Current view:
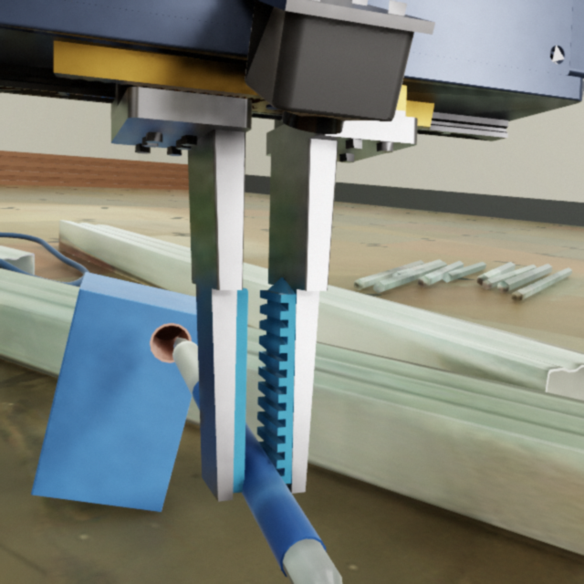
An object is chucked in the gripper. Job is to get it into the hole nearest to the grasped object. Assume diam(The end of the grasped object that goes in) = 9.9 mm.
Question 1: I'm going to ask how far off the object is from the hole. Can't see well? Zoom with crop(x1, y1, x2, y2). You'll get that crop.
crop(130, 270, 240, 380)
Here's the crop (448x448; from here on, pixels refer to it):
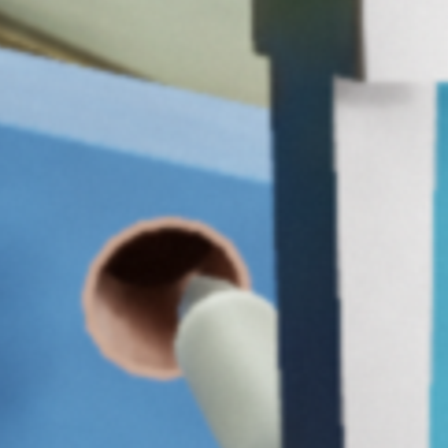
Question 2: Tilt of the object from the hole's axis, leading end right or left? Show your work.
Leading end at (195, 281)
30 mm back along its center line: (260, 395)
If it were straight, that would be at (220, 374)
The difference has a component of 33.8 px right
At about 11.87 px/mm, that's 33.8 / 11.87 = 2.8 mm
Its rear end leans asin(2.8 / 30) = 5° that way, so its leading end points left
=> Left
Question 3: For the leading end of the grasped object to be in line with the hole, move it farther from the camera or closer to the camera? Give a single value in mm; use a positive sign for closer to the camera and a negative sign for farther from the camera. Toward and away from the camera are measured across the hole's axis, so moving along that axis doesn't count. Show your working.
Leading end at (195, 281), hole at (167, 298)
Gap along the axis ≈ 19.6 mm
Pushed straight in, it lands at (181, 231)
Its miss has a component of 61.5 px closer to the camera
Scale that way ≈ 9.41 px/mm
Offset = 61.5 / 9.41 = 6.5 mm
=> -6.5
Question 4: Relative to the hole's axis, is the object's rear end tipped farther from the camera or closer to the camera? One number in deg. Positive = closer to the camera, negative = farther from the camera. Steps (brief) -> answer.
If it were straight, the object would be seen about 16° from end-on
It's seen about 22° from end-on
Its rear end leans 22 - 16 = 6° farther from the camera, so its leading end points closer to the camera
=> -6
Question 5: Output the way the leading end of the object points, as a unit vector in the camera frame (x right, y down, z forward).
[-0.34, -0.26, 0.90]
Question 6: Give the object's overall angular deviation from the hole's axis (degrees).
8 degrees
